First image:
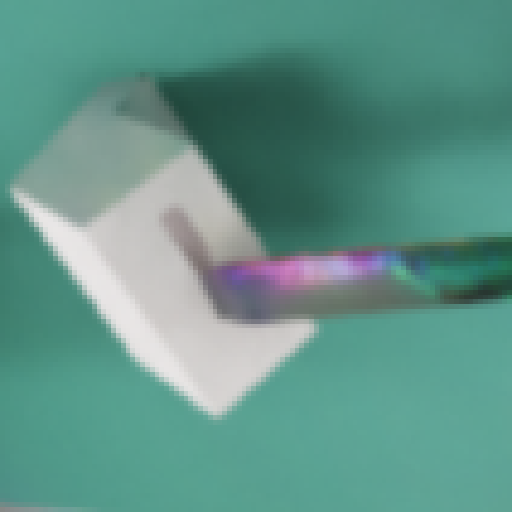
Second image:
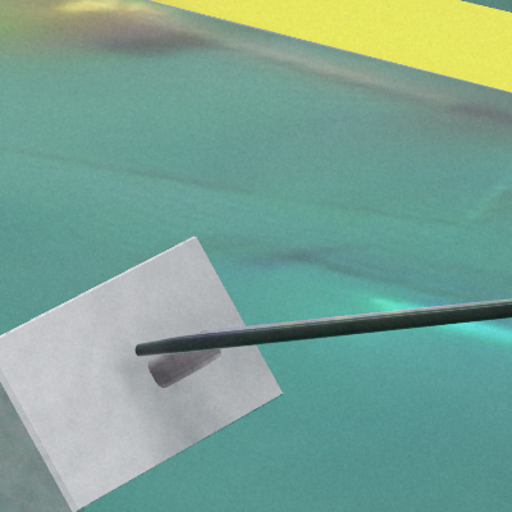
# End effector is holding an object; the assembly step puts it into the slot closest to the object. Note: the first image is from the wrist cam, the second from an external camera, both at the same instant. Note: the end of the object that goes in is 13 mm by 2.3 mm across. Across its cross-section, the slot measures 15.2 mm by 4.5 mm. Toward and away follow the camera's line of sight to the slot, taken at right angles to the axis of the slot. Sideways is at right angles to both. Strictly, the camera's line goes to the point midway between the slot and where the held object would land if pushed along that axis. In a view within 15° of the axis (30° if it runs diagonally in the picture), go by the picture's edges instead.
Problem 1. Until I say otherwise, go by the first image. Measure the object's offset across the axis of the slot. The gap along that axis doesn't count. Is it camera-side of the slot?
No.
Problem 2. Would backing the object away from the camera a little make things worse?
Yes
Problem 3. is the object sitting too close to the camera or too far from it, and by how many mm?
too far from the camera, 7.8 mm
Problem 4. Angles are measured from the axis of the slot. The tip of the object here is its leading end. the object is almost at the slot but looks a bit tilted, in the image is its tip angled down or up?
its tip is angled down.
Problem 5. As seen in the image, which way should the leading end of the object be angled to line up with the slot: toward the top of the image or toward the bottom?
top
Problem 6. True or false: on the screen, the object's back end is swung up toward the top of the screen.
True
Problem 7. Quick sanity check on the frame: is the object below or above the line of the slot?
Below
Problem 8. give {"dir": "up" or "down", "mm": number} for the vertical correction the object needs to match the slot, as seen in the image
{"dir": "up", "mm": 6.9}
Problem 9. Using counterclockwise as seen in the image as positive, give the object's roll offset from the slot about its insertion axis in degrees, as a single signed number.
-12
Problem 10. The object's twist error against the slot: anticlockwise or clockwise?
The twist error is clockwise.
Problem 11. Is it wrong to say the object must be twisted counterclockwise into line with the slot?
No
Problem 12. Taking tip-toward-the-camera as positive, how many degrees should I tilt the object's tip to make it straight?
-3 degrees
